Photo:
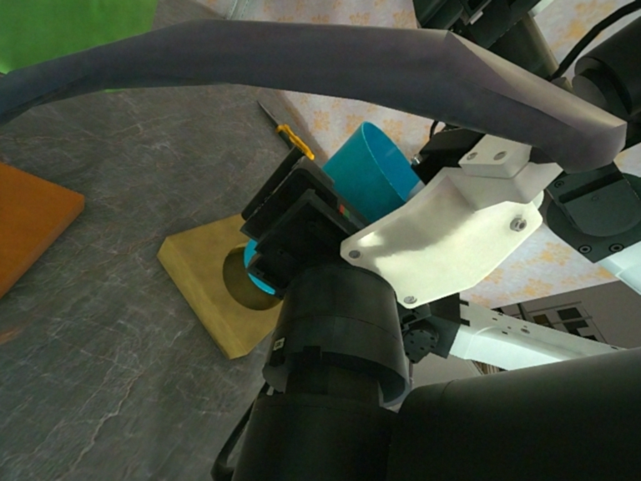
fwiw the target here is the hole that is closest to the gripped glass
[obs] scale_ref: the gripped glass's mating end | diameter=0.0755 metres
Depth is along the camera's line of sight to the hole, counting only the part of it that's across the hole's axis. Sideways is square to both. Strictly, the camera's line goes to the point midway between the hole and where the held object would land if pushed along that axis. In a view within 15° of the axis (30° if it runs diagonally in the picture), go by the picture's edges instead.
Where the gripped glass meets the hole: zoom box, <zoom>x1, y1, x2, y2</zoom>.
<zoom>150, 80, 480, 410</zoom>
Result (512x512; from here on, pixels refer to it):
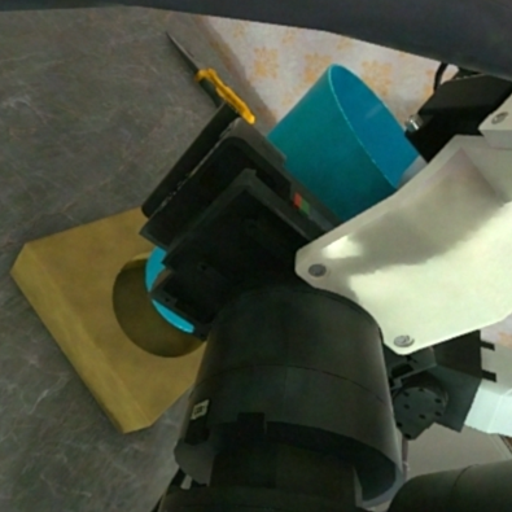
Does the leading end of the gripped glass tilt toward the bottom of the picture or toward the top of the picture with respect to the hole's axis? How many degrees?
Down, 1°
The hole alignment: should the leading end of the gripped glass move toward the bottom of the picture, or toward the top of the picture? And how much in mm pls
Down, 0.1 mm
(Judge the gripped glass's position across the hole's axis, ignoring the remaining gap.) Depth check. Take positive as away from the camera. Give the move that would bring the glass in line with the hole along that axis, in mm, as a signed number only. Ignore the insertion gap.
-21.2
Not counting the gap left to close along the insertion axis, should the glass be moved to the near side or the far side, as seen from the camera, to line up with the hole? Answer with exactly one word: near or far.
near
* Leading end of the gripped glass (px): [194, 283]
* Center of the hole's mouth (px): [168, 301]
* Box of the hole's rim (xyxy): [112, 251, 214, 357]
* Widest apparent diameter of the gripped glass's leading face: 103 px
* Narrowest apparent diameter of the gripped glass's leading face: 80 px
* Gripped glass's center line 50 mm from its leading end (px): [235, 253]
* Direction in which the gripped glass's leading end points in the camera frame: [-0.66, 0.45, 0.60]
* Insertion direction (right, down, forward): [-0.66, 0.44, 0.61]
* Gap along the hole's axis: 8.4 mm
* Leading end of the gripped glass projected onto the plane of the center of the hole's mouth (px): [188, 287]
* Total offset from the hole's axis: 21.2 mm
